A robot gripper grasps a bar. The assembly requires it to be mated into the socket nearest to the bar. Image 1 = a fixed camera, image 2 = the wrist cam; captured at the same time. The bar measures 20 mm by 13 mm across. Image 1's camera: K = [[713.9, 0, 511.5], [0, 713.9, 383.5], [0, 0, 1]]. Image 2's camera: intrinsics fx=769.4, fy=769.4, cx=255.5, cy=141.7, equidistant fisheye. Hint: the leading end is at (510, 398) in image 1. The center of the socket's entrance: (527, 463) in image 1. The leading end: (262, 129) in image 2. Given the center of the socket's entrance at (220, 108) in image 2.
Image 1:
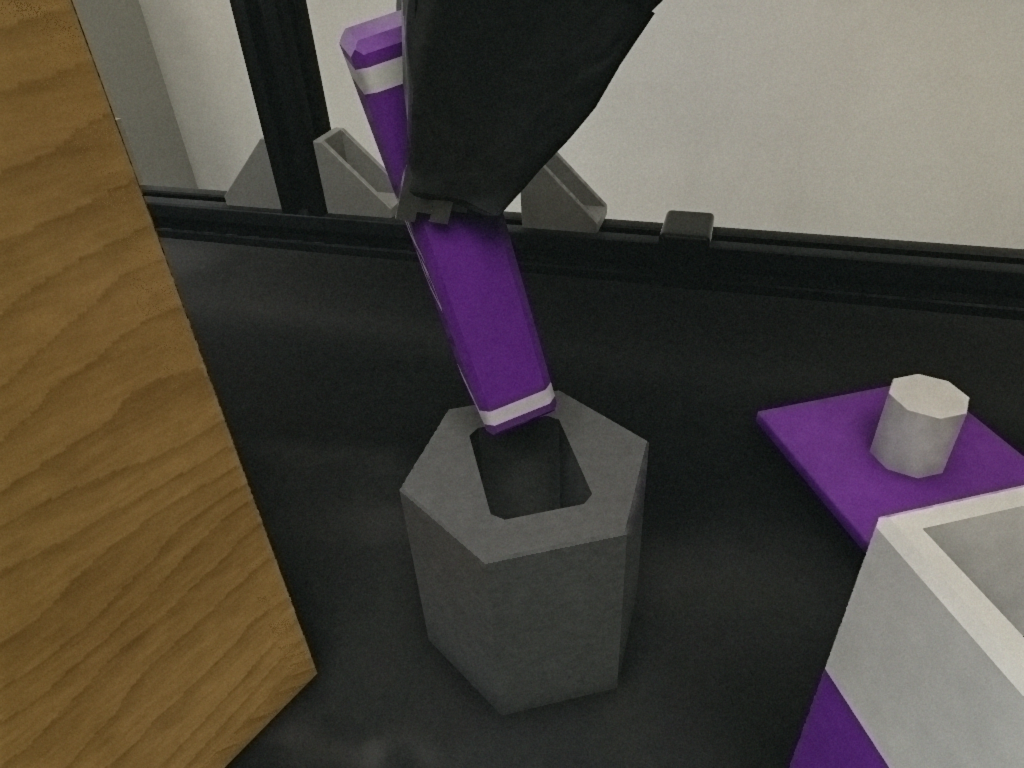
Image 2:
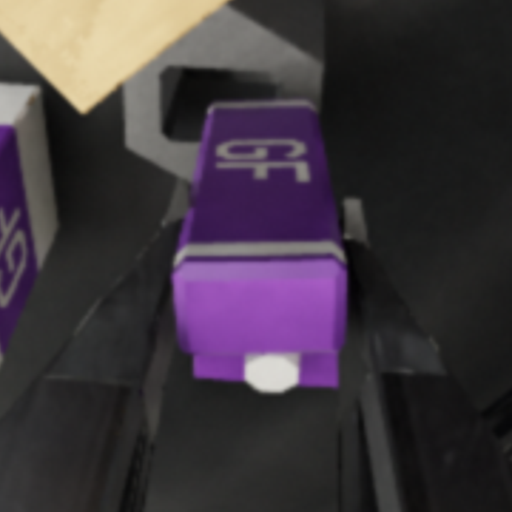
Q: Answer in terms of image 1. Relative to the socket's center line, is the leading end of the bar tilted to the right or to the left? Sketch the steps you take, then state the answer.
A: Leading end at (510, 398)
50 mm back along its center line: (421, 126)
If it were straight, that would be at (492, 116)
The difference has a component of 72.0 px to the left
At about 7.02 px/mm, that's 72.0 / 7.02 = 10.3 mm
Its rear end leans asin(10.3 / 50) = 12° that way, so its leading end points to the right
Final answer: Right
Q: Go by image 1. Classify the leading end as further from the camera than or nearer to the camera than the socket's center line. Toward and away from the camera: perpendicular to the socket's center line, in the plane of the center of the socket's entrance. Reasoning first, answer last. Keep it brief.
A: Image 1: leading end at (510, 398), socket at (527, 463)
Image 2: leading end at (262, 129), socket at (220, 108)
Let g be the gap along the axis, d the offset away from image 1's camera, and s the offset to the right in image 1
s ≈ -2.4 mm
In image 1 it looks 12.0 mm out along the axis: 0.74 g + 0.67 d + 0.01 s = 12.0
In image 2 it looks 8.8 mm across the axis (right is positive): 1.0 d - 0.01 s = 8.8
Solving: g = 8.3 mm, d = 8.8 mm
Final answer: Further
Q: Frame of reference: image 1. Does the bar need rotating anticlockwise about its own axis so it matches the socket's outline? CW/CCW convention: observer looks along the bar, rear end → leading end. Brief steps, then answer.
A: Across its leading end, its midline runs from (477, 411) to (543, 385)
Matched to the socket, that would run from (476, 409) to (543, 386)
So it's rolled about 5° anticlockwise
Final answer: No
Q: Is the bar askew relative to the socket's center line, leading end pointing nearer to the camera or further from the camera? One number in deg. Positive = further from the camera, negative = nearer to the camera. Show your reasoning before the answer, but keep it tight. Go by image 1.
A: If it were straight, the bar would be seen about 53° from end-on
It's seen about 55° from end-on
Its rear end leans 55 - 53 = 2° further from the camera, so its leading end points nearer to the camera
Final answer: -2
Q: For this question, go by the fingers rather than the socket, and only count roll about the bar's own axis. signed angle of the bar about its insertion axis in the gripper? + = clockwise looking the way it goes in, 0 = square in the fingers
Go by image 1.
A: -7°
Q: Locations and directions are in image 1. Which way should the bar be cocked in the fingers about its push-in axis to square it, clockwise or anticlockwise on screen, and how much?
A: clockwise, 7°
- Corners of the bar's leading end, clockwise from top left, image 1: (464, 384), (526, 359), (561, 413), (491, 442)
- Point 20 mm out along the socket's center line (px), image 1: (522, 372)
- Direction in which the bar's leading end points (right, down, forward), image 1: [0.25, 0.79, 0.56]
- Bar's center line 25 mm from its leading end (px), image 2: (262, 181)
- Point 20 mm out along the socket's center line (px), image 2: (207, 162)
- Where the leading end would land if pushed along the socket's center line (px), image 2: (265, 108)
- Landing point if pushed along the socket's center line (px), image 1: (512, 432)
